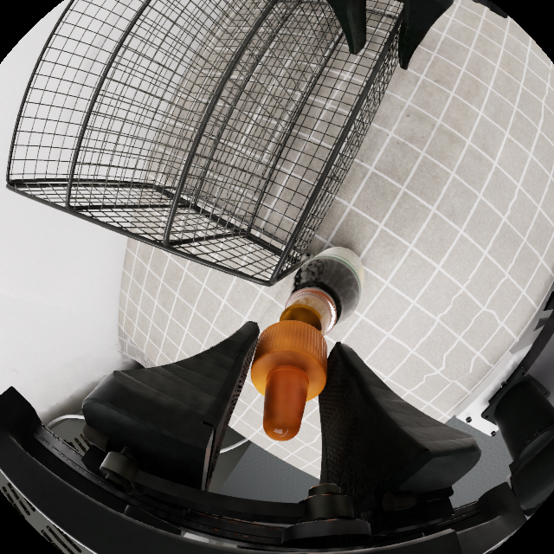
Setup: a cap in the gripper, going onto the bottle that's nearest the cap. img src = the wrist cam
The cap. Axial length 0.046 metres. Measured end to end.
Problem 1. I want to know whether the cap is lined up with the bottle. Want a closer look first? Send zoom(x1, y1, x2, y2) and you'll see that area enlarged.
zoom(130, 250, 370, 490)
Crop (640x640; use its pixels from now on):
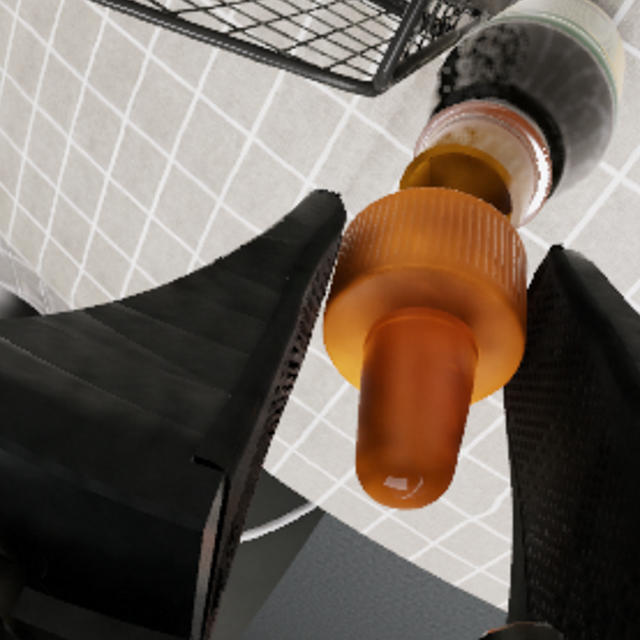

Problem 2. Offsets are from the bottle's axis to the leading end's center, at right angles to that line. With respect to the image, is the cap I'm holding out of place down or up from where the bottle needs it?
down

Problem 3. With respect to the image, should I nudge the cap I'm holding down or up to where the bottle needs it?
up

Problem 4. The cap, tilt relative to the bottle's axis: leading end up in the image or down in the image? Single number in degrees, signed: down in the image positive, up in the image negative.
-5.6

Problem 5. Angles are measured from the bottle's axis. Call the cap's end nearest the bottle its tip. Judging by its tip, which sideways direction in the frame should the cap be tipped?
Right

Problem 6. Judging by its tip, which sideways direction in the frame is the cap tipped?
Left

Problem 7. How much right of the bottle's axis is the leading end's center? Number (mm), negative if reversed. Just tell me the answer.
1.7

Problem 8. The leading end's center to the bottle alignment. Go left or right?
left
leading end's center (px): (432, 267)
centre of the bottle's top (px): (457, 204)
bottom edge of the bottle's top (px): (455, 260)
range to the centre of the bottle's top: 12.6 cm
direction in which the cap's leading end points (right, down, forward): [0.13, -0.32, 0.94]
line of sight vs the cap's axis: 36.3°
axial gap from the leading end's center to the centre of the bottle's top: 20.8 mm
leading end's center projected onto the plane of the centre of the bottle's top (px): (465, 217)
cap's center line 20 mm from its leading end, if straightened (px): (387, 333)
